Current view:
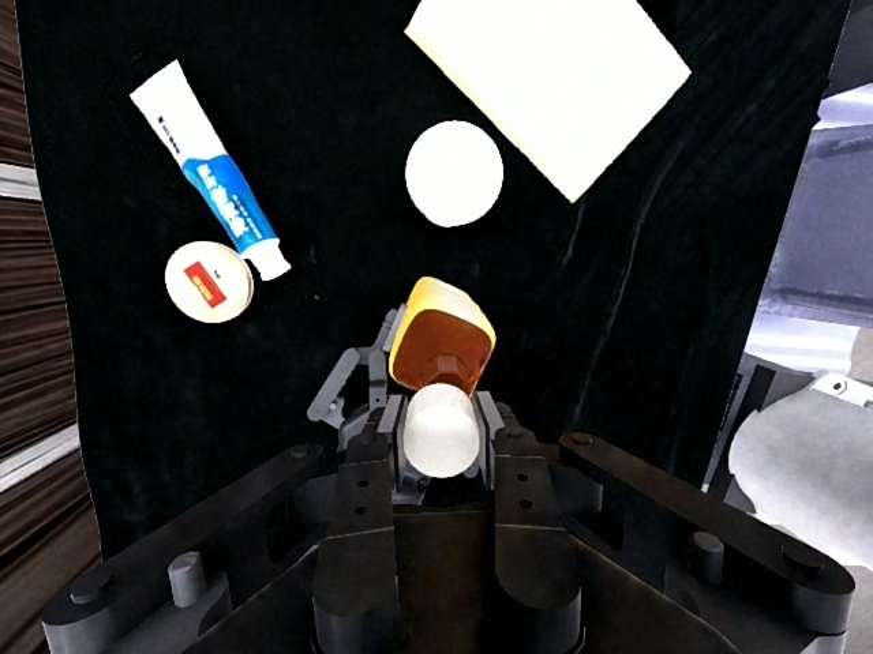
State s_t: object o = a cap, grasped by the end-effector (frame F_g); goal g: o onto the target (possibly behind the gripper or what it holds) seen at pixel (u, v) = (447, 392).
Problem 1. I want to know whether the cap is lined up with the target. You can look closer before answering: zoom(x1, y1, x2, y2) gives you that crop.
zoom(380, 320, 520, 460)
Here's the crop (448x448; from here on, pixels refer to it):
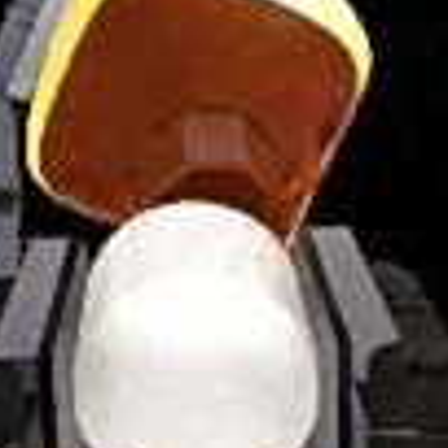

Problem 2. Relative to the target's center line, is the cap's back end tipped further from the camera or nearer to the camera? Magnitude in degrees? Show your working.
If it were straight, the cap would be seen about 28° from end-on
It's seen about 24° from end-on
Its back end leans 28 - 24 = 4° nearer to the camera, so its leading end points further from the camera
Answer: nearer, 4 degrees

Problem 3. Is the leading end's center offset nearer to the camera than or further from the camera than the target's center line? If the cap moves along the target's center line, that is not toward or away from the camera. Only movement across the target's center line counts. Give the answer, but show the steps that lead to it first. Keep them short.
Leading end at (192, 303), target at (214, 230)
Gap along the axis ≈ 14.8 mm
Pushed straight on, it lands at (189, 256)
Its miss has a component of 23.6 px further from the camera
Scale that way ≈ 6.2 px/mm
Offset = 23.6 / 6.2 = 3.8 mm
Answer: further

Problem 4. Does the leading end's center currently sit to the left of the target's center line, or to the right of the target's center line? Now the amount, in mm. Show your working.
Leading end at (192, 303), target at (214, 230)
Gap along the axis ≈ 14.8 mm
Pushed straight on, it lands at (189, 256)
Its miss has a component of 27.6 px to the left
Scale that way ≈ 6.77 px/mm
Offset = 27.6 / 6.77 = 4.1 mm
Answer: left, 4.1 mm

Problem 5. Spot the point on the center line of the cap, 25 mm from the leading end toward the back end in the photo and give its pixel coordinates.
(197, 392)

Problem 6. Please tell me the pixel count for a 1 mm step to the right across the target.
6.8

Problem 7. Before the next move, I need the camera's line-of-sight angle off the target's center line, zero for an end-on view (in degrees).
24 degrees

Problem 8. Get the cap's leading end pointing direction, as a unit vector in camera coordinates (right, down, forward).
[-0.01, -0.17, 0.99]

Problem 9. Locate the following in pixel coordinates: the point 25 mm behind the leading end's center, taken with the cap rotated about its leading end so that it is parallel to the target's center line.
(200, 406)

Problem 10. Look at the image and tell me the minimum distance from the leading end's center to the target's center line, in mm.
5.6 mm
